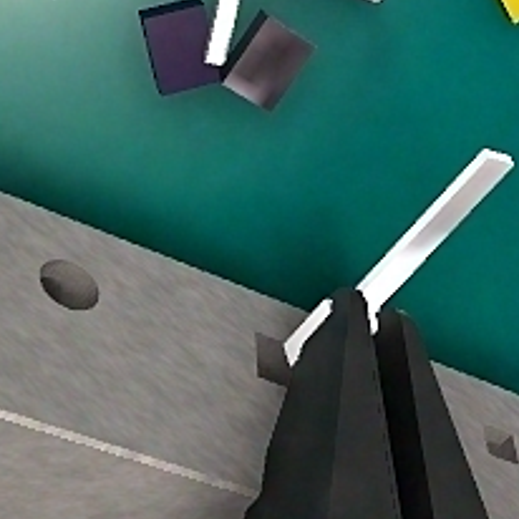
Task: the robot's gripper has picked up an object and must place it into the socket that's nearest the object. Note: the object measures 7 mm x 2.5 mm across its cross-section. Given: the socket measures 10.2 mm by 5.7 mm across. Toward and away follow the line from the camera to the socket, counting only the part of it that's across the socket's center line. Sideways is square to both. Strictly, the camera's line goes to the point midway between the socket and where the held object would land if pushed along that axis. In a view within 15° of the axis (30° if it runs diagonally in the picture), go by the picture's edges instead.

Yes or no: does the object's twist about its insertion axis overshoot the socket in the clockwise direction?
No
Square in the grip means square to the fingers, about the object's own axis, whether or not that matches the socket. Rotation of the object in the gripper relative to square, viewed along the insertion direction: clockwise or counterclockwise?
Counterclockwise
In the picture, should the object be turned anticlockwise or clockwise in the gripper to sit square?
clockwise
